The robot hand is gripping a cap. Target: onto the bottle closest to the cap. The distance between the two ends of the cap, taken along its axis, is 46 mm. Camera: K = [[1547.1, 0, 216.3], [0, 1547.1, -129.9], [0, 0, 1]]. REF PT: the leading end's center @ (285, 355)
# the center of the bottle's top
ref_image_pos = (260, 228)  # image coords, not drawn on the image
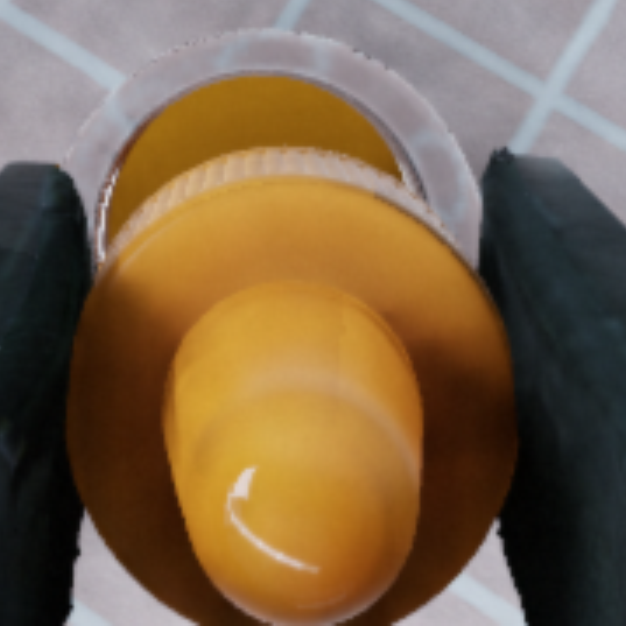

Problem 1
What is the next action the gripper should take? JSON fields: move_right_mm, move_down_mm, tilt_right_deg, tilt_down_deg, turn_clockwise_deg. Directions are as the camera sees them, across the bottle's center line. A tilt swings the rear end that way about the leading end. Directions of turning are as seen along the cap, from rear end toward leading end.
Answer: {"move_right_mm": -2.0, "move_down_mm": -9.9, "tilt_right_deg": 0, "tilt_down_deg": -8, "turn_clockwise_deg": 0}
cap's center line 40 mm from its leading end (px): (296, 499)
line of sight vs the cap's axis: 10°
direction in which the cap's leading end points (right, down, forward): [0.03, 0.13, 0.99]
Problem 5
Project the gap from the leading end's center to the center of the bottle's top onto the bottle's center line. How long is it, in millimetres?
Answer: Unclear from nearly end-on: probably 0 to 12 mm. A look from the side would help.
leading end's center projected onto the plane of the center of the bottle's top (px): (285, 352)
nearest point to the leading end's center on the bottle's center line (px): (259, 223)
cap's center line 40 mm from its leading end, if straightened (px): (290, 380)
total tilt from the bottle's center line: 8°
